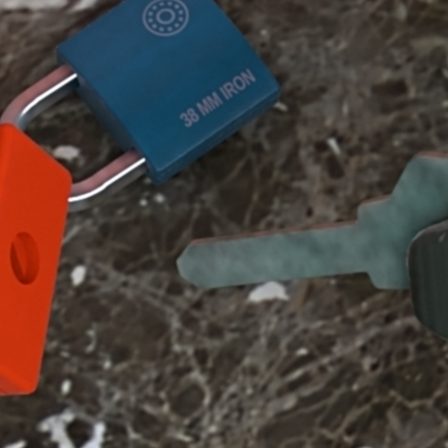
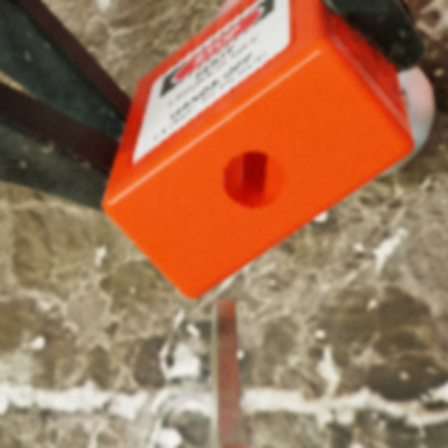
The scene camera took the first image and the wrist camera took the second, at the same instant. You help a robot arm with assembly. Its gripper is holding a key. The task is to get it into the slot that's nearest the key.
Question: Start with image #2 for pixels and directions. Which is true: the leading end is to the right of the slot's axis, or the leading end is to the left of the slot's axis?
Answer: Left
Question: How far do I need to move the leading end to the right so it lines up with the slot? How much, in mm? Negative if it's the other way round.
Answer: +3
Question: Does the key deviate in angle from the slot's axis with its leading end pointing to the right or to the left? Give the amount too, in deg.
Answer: Left, 3.4 deg
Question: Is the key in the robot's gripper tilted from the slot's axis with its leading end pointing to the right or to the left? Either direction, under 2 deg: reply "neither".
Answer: Left
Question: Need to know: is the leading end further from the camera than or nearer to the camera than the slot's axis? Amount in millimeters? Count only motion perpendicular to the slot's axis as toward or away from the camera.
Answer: Further, 3 mm
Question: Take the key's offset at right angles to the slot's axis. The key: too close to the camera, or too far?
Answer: Too far
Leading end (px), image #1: (180, 266)
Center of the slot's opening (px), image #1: (24, 258)
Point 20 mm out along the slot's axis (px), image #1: (134, 247)
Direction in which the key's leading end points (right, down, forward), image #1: [-0.86, 0.06, 0.51]
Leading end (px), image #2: (222, 313)
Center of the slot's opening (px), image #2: (253, 179)
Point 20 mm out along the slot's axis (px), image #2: (250, 256)
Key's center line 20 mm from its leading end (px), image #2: (225, 428)
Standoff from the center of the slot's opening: 29 mm
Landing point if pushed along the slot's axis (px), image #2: (231, 196)
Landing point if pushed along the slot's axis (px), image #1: (21, 280)
